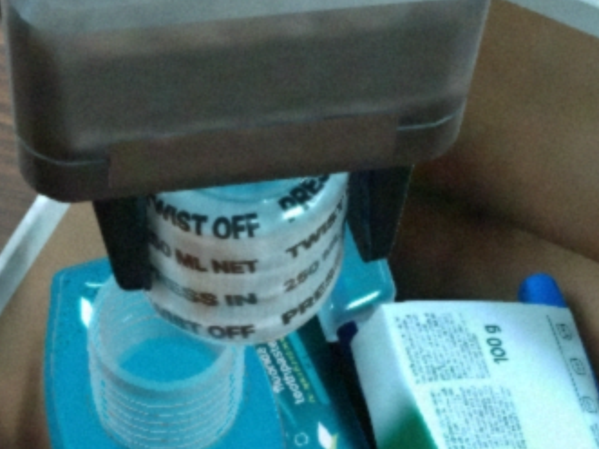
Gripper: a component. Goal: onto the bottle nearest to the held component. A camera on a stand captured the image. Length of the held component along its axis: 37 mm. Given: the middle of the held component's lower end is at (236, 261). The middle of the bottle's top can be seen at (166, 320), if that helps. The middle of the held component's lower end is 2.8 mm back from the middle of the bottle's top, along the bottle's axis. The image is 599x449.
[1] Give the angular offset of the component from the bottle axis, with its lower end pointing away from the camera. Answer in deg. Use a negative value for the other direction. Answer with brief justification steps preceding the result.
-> If it were straight, the component would be seen about 29° from end-on
It's seen about 29° from end-on
Its rear end leans 29 - 29 = 0°
Final answer: 0
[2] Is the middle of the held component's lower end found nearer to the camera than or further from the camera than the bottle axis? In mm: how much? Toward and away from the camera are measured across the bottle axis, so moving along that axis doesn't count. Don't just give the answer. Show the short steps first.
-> Lower end at (236, 261), bottle at (166, 320)
Gap along the axis ≈ 2.8 mm
Pushed straight on, it lands at (236, 269)
Its miss has a component of 51.6 px further from the camera
Scale that way ≈ 5.7 px/mm
Offset = 51.6 / 5.7 = 9.1 mm
Final answer: 9.1 mm further
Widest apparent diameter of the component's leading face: 200 px
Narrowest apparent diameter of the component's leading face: 173 px
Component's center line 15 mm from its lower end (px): (239, 212)
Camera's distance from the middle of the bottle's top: 28.2 cm
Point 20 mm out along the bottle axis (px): (164, 257)
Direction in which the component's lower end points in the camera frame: [-0.08, 0.53, 0.84]
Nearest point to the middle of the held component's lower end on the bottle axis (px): (165, 312)
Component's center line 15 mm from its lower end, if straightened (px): (239, 212)
